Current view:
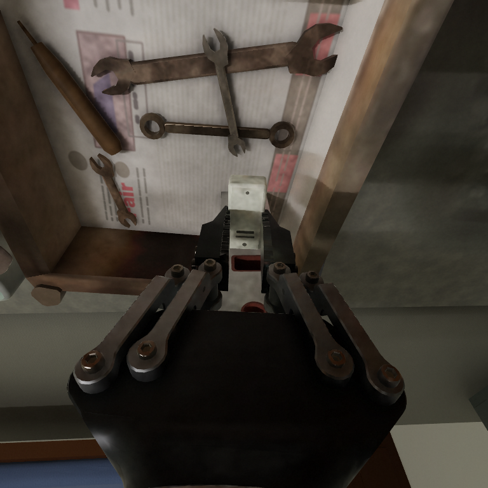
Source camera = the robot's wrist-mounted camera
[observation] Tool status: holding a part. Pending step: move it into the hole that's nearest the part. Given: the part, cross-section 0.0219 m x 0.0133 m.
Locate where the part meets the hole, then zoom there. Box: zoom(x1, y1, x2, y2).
zoom(180, 170, 340, 330)
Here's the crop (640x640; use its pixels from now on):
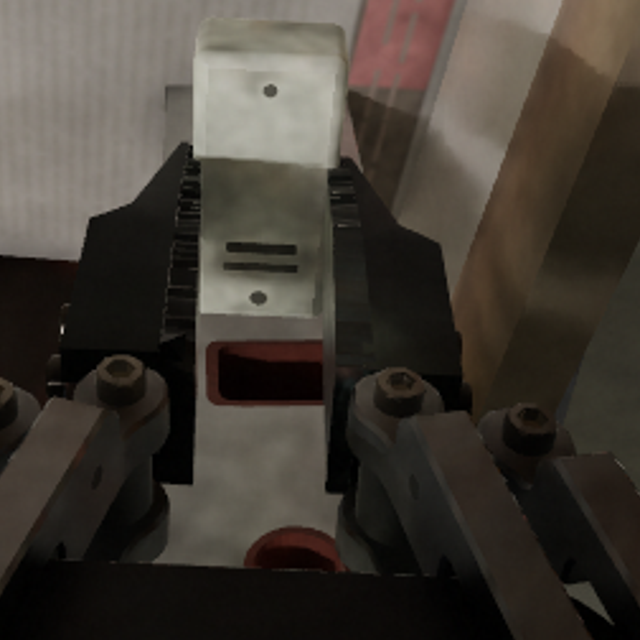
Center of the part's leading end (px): (257, 295)
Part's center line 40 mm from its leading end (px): (269, 85)
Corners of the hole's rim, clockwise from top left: (217, 345), (338, 344), (346, 400), (219, 401)
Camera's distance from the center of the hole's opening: 21.1 cm
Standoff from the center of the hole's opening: 23.6 mm
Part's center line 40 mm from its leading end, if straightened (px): (268, 86)
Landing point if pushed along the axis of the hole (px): (253, 393)

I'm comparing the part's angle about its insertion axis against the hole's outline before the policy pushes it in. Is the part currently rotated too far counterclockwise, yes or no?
No.

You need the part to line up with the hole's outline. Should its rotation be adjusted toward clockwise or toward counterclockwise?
It should be adjusted toward counterclockwise.

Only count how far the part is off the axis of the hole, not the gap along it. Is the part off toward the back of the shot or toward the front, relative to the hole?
Toward the front

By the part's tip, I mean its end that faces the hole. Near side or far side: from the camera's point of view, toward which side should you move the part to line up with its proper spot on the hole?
Far side

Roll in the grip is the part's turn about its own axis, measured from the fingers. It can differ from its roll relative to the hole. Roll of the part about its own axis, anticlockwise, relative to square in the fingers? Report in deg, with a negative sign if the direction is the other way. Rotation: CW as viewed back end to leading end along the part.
1

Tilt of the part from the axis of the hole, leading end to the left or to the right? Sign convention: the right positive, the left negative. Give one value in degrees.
0
